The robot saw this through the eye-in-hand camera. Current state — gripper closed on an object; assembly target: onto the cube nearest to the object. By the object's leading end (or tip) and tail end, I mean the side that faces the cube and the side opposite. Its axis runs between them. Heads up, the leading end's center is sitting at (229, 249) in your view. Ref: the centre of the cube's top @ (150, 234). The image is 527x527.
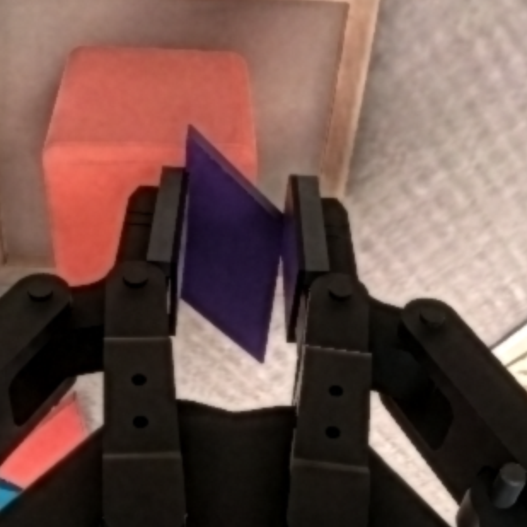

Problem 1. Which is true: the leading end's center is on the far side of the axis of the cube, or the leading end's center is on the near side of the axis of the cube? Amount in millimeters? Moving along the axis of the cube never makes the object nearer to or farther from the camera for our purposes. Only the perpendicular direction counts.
3 mm to the far side
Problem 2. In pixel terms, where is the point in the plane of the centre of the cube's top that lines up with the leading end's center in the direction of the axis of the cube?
(229, 244)
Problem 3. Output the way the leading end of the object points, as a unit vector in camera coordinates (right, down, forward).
[0.01, -0.55, 0.83]
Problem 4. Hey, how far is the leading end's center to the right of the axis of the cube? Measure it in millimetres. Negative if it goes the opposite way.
21
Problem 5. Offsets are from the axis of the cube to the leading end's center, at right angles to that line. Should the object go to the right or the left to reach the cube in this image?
The left
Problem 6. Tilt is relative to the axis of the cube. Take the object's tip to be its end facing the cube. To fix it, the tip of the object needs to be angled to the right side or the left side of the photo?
It needs to be angled to the left side.
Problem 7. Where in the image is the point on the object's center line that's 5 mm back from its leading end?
(229, 262)
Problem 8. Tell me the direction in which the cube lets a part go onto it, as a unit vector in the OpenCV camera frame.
[-0.04, -0.55, 0.83]
